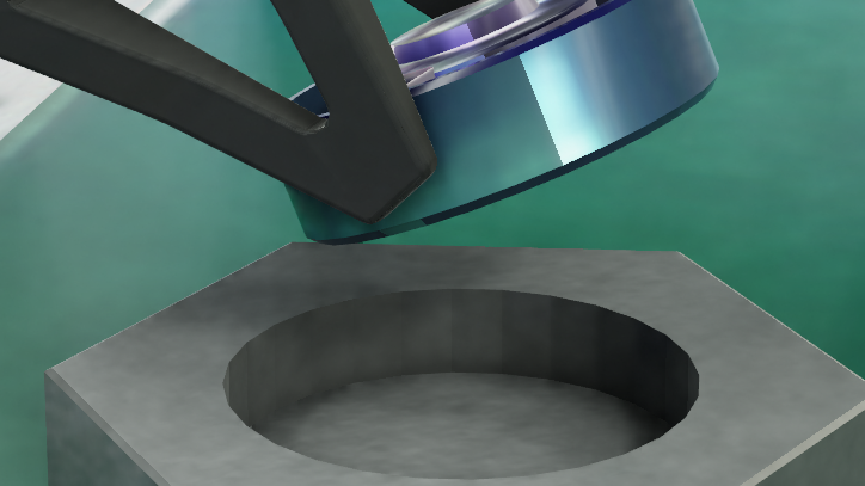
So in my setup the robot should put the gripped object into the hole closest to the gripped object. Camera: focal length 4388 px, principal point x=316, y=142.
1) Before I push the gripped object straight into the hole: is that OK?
No. Swing the gripped object's rear end 22 degrees to the right and 12 degrees toward the viewer, pivoting on its leading end. Shift the gripped object 7.7 mm to the left and 23.9 mm toward the viewer. Then push it straight in.
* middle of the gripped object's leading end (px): x=514, y=159
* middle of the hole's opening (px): x=461, y=379
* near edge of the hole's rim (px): x=459, y=479
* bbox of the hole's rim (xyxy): [223, 289, 698, 479]
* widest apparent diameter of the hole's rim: 475 px
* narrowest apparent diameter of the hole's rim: 190 px
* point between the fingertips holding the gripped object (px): x=501, y=129
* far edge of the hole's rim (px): x=462, y=288
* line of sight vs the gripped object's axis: 82 degrees
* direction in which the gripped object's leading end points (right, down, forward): [0.38, 0.92, 0.13]
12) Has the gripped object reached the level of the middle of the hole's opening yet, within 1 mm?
no
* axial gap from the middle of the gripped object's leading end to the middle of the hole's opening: 24.5 mm
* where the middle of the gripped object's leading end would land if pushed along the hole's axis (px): x=514, y=314
